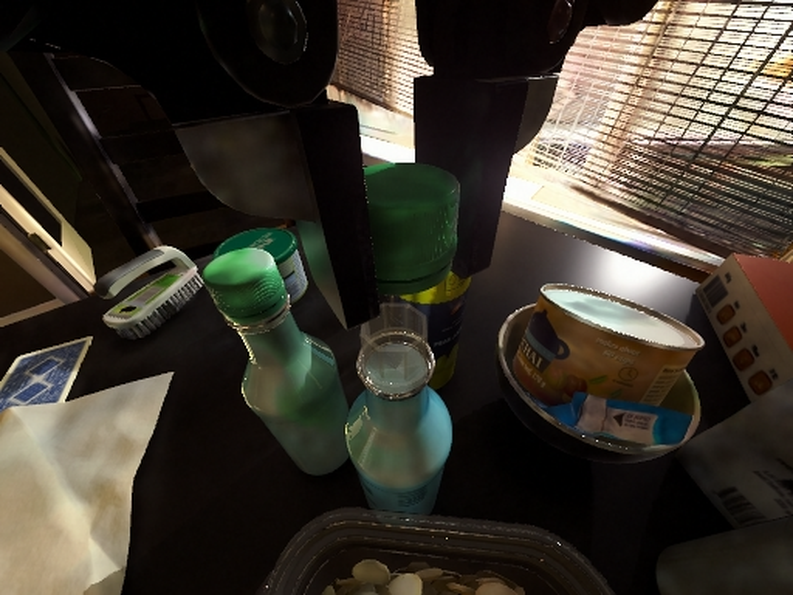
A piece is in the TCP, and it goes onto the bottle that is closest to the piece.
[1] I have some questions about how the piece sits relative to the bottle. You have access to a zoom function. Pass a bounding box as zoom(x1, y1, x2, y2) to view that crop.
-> zoom(280, 130, 590, 440)
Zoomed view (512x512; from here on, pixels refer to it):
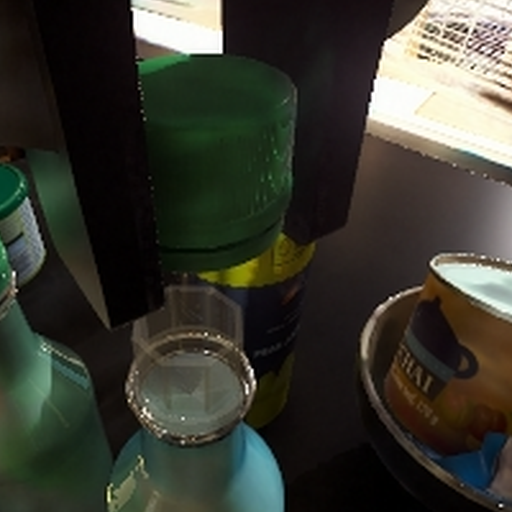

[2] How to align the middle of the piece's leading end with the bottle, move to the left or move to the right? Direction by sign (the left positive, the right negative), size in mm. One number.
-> +2.0

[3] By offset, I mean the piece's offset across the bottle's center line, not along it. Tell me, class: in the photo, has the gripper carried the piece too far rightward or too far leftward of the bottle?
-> It has carried it too far rightward.

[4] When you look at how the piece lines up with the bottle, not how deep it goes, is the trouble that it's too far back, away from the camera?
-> No

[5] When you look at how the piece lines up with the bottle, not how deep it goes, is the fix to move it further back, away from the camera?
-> Yes

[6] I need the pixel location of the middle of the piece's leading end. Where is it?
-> (196, 217)

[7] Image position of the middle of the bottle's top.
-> (187, 322)

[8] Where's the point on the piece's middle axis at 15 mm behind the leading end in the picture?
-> (191, 116)

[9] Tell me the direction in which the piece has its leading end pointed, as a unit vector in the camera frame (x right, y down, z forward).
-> [0.04, 0.74, 0.67]

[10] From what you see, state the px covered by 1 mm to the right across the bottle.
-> 5.6

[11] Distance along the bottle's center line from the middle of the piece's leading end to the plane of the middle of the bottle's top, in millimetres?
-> 23.3 mm

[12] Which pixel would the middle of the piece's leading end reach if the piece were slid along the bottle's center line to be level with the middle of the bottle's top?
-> (199, 326)

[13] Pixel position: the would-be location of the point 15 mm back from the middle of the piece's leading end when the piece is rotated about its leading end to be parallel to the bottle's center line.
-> (193, 116)
